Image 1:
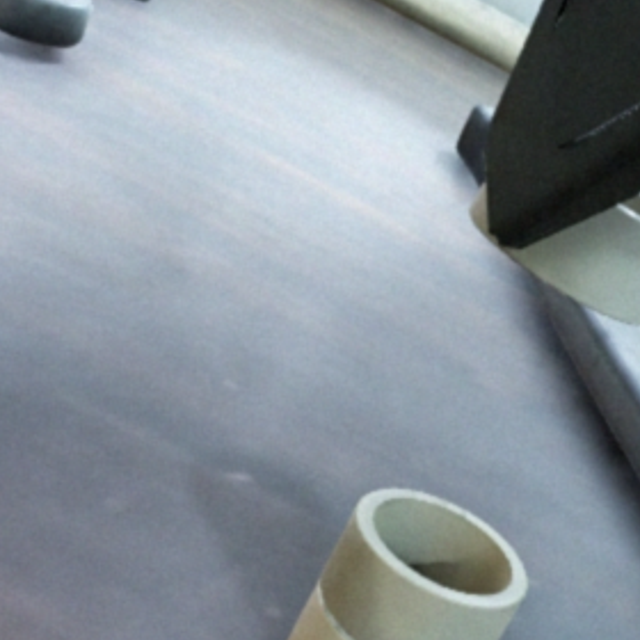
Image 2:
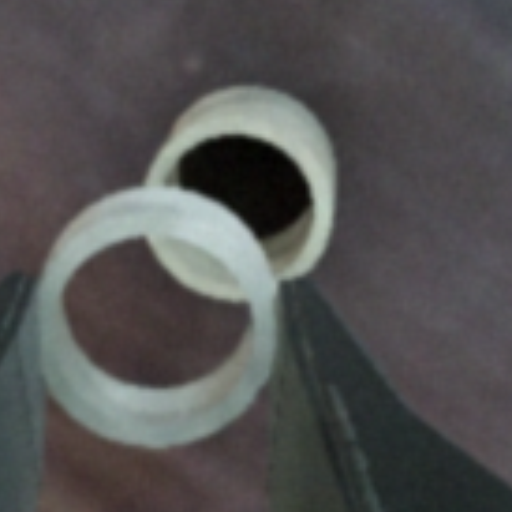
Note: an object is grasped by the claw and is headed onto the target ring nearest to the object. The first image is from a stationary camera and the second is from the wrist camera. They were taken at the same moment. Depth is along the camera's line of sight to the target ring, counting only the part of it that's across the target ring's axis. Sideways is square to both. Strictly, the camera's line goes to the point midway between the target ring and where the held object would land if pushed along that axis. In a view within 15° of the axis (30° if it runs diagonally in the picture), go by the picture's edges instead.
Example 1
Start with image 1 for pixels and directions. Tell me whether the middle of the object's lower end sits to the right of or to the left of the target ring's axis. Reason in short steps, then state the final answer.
Leading end at (559, 266), target ring at (443, 544)
Gap along the axis ≈ 34.8 mm
Pushed straight on, it lands at (410, 539)
Its miss has a component of 31.4 px to the left
Scale that way ≈ 9.09 px/mm
Offset = 31.4 / 9.09 = 3.5 mm
So: left
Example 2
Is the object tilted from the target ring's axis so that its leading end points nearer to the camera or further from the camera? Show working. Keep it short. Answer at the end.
If it were straight, the object would be seen about 75° from end-on
It's seen about 79° from end-on
Its rear end leans 79 - 75 = 4° further from the camera, so its leading end points nearer to the camera
So: nearer
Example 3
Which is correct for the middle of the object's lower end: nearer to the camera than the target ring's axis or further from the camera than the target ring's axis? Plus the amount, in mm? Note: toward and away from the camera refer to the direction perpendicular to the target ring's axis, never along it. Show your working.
Image 1: leading end at (559, 266), target ring at (443, 544)
Image 2: leading end at (157, 299), target ring at (236, 210)
Let g be the gap along the axis, d the offset away from image 1's camera, and s the offset to the right in image 1
s ≈ -3.5 mm
In image 1 it looks 29.6 mm out along the axis: 0.89 g + 0.46 d + 0.01 s = 29.6
In image 2 it looks 9.9 mm out along the axis: 0.26 g - 0.86 d + 0.43 s = 9.9
Solving: g = 34.7 mm, d = -2.8 mm
So: nearer, 2.8 mm
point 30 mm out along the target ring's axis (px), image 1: (570, 317)
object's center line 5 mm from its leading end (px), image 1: (585, 224)
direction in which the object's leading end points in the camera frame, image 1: [-0.52, 0.80, 0.29]
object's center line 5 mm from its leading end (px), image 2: (155, 316)
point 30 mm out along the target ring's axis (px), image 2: (209, 290)
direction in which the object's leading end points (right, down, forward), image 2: [-0.01, -0.28, 0.96]
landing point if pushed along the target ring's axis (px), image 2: (197, 204)
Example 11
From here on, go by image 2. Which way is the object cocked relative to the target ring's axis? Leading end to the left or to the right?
left
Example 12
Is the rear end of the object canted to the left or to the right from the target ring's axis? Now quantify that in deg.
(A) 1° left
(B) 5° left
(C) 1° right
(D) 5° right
D
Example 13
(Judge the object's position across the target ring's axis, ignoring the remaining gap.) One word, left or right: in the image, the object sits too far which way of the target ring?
left
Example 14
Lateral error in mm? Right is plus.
-4.2 mm
